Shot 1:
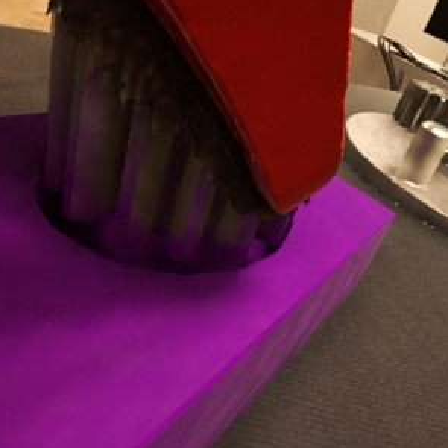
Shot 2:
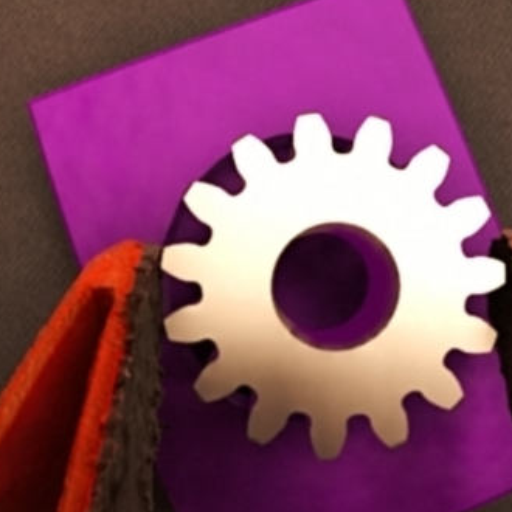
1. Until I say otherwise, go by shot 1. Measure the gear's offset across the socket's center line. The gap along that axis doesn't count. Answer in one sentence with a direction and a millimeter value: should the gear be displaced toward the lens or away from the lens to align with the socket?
It should be displaced 2.1 mm away from the lens.
